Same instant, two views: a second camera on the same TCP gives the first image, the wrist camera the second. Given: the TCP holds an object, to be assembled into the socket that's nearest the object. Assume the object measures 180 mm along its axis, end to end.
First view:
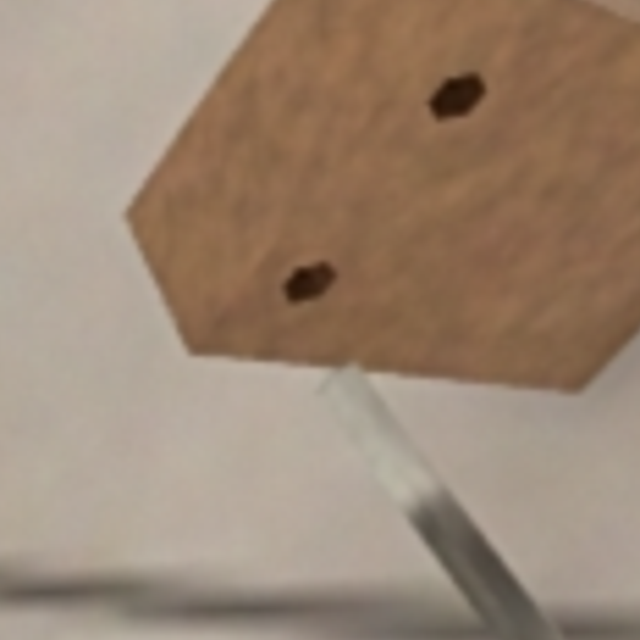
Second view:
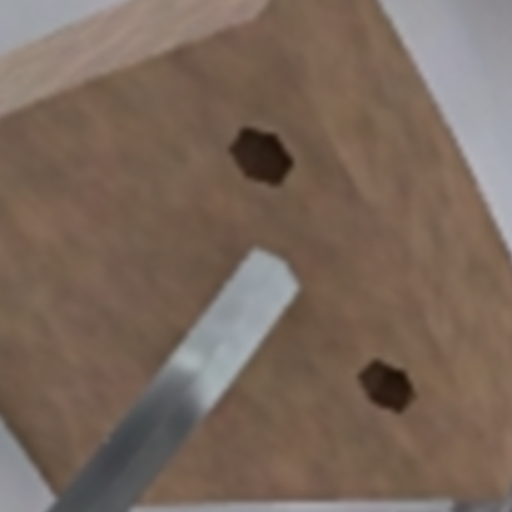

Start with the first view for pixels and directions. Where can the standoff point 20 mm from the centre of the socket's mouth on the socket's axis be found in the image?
[375, 404]
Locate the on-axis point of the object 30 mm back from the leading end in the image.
[484, 588]
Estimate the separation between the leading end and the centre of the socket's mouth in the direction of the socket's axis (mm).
19.9 mm
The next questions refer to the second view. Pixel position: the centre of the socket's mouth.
[261, 156]
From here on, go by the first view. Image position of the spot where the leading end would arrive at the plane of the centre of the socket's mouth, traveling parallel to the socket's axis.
[272, 256]
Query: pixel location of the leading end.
[339, 381]
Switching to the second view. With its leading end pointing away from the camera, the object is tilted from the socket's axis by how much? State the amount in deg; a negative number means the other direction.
-7
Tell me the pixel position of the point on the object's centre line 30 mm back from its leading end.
[115, 483]
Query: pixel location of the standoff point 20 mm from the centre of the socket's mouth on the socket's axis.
[192, 261]
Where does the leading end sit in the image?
[271, 274]
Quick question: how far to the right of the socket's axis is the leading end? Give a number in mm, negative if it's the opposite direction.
7.2
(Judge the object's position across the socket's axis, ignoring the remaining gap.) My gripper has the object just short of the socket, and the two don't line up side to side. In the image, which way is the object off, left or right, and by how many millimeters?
Right, 7.2 mm
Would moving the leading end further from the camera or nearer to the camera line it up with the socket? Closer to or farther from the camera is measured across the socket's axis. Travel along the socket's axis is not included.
Further
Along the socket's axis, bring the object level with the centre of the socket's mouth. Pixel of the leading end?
[335, 166]
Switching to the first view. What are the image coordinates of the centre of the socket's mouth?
[308, 283]
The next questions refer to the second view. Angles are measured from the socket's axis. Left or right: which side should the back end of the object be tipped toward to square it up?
Right
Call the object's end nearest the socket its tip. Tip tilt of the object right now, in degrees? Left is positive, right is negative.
-3°
